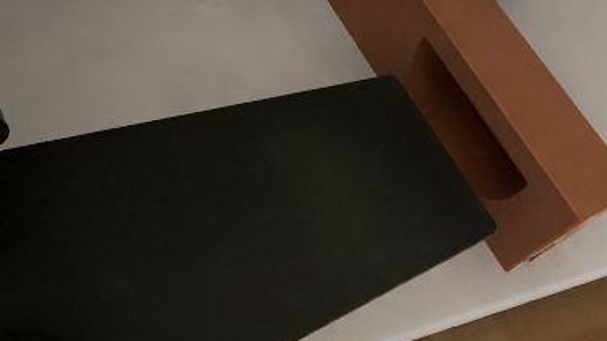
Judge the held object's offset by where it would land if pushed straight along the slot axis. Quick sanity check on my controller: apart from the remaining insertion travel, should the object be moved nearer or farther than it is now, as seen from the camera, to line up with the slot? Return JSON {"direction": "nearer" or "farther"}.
{"direction": "farther"}
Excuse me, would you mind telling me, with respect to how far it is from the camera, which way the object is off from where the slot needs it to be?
Too near the camera
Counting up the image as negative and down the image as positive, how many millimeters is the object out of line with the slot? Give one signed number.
+5.8 mm
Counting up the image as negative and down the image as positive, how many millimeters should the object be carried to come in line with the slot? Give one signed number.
-5.8 mm
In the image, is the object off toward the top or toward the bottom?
Bottom
